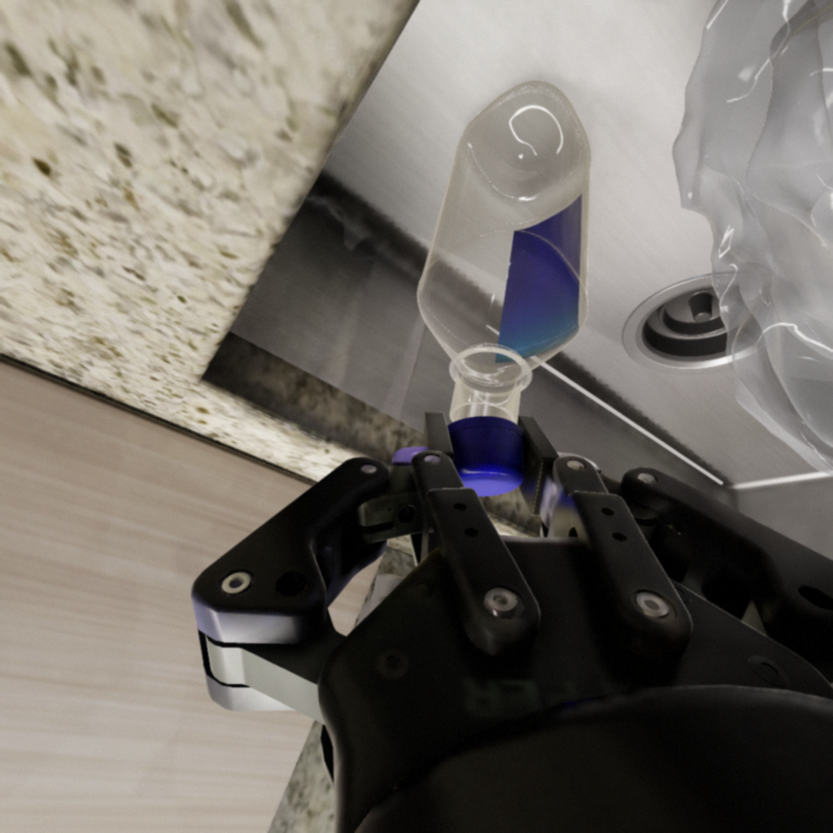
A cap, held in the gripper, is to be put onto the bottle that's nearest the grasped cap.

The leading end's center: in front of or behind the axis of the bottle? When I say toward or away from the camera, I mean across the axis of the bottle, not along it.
behind
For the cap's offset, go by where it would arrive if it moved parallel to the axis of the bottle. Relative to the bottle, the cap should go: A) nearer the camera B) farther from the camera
A
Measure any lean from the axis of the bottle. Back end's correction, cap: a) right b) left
b
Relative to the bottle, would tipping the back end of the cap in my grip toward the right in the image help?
No
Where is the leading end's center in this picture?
[480, 435]
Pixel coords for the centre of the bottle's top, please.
[482, 419]
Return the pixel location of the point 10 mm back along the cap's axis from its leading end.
[482, 459]
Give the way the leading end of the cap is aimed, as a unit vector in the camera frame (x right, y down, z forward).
[0.01, -0.87, 0.49]
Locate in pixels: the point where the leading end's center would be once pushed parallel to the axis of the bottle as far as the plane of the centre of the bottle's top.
[482, 423]
